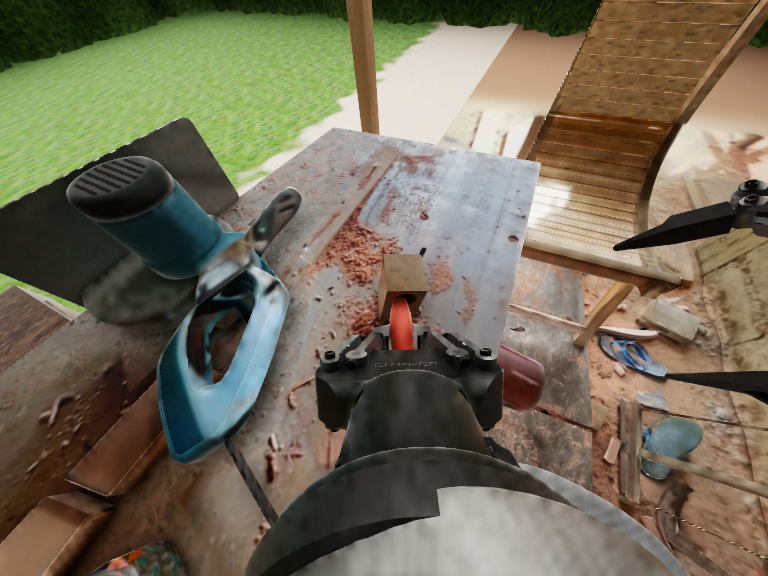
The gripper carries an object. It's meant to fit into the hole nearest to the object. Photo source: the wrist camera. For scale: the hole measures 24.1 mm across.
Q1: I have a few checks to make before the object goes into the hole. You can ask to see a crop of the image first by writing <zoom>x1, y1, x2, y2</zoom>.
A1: <zoom>340, 270, 440, 370</zoom>
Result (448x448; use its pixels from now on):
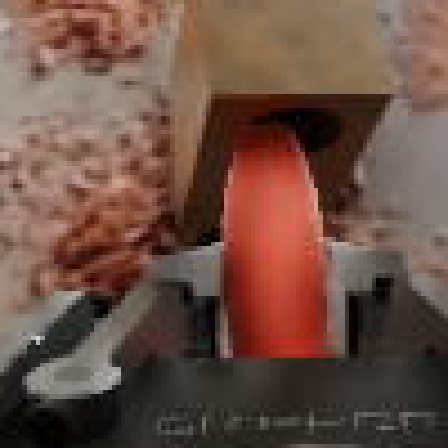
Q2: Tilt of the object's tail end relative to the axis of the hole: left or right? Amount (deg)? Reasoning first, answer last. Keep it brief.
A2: Leading end at (267, 140)
30 mm back along its center line: (273, 257)
If it were straight, that would be at (281, 261)
The difference has a component of 7.5 px left
At about 4.58 px/mm, that's 7.5 / 4.58 = 1.6 mm
Its tail end leans asin(1.6 / 30) = 3° that way, so its leading end points right
Answer: 3 degrees left
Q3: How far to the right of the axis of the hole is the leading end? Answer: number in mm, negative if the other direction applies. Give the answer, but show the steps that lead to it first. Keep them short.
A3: Leading end at (267, 140), hole at (293, 133)
Gap along the axis ≈ 1.2 mm
Pushed straight in, it lands at (266, 136)
Its miss has a component of 26.8 px left
Scale that way ≈ 4.27 px/mm
Offset = 26.8 / 4.27 = 6.3 mm
Answer: -6.3
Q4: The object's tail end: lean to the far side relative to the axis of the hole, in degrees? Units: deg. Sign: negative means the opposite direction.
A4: -5
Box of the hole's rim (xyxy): [241, 107, 345, 156]
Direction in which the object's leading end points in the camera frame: [-0.01, -0.81, 0.58]
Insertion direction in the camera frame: [-0.07, -0.85, 0.51]
